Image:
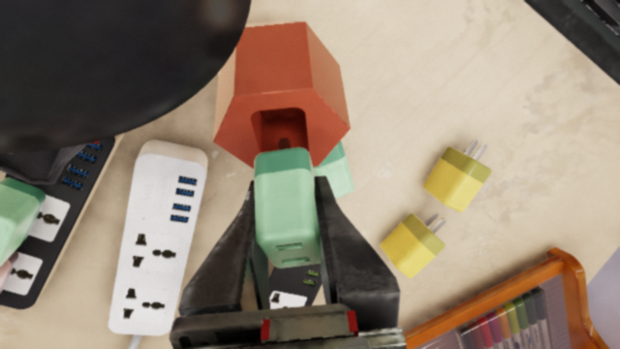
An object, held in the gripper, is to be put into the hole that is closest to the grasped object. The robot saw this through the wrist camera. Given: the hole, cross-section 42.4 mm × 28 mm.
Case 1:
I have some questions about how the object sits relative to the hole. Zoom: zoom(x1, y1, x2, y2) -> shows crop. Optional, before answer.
zoom(160, 60, 390, 290)
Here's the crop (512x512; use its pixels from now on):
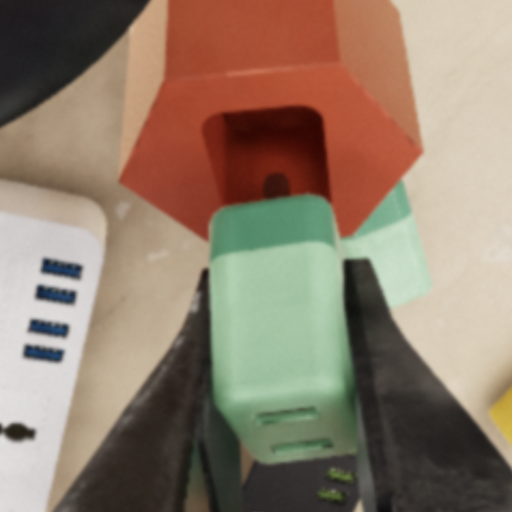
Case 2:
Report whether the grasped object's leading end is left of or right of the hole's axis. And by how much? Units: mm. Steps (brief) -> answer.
Leading end at (281, 190), hole at (270, 169)
Gap along the axis ≈ 3.9 mm
Pushed straight in, it lands at (280, 177)
Its miss has a component of 9.3 px right
Scale that way ≈ 4.08 px/mm
Offset = 9.3 / 4.08 = 2.3 mm
So: 2.3 mm right
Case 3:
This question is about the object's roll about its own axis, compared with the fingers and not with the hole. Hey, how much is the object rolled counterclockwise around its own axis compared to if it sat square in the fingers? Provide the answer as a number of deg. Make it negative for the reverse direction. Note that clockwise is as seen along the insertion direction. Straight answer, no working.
5
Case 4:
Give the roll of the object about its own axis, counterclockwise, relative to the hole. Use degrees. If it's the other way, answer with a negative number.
5
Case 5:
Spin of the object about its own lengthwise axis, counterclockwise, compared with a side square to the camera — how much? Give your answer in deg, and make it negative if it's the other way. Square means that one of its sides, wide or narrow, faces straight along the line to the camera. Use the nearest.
9
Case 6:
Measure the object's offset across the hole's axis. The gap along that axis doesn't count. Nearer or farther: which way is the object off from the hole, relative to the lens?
Farther
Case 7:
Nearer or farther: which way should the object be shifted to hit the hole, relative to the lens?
Nearer
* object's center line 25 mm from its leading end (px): (285, 278)
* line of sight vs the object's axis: 53 degrees
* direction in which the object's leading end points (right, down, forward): [-0.08, -0.84, 0.53]
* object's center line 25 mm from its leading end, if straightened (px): (285, 277)
